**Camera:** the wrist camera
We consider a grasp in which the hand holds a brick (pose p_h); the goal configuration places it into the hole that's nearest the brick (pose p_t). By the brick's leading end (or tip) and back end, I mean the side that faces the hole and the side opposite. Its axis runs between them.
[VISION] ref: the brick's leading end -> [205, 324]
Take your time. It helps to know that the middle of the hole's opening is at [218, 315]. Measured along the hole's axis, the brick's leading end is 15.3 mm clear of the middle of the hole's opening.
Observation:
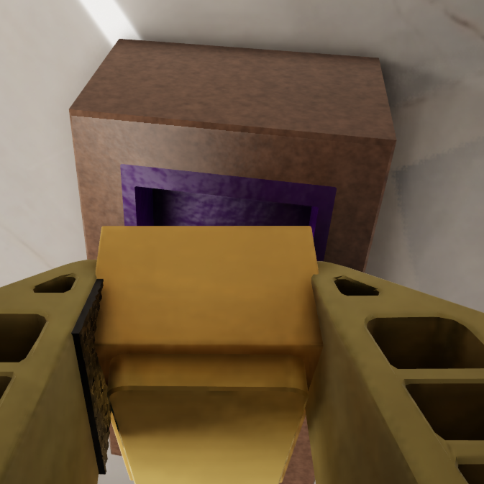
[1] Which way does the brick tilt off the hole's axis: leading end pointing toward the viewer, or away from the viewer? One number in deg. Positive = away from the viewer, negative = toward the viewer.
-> -12
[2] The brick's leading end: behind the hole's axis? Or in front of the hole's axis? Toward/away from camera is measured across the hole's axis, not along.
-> in front
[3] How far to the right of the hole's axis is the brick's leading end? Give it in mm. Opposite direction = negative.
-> -2.3
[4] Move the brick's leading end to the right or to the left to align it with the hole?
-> right
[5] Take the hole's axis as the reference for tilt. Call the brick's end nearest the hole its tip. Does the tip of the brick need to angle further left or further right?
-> Further right
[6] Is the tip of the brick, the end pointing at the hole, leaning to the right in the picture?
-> No
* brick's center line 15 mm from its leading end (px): [206, 404]
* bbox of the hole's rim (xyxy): [134, 186, 318, 417]
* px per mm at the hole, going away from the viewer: 3.0
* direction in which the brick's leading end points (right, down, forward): [0.02, -0.73, 0.68]
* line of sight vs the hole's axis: 49 deg
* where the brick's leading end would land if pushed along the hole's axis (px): [216, 268]
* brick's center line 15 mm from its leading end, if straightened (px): [191, 393]
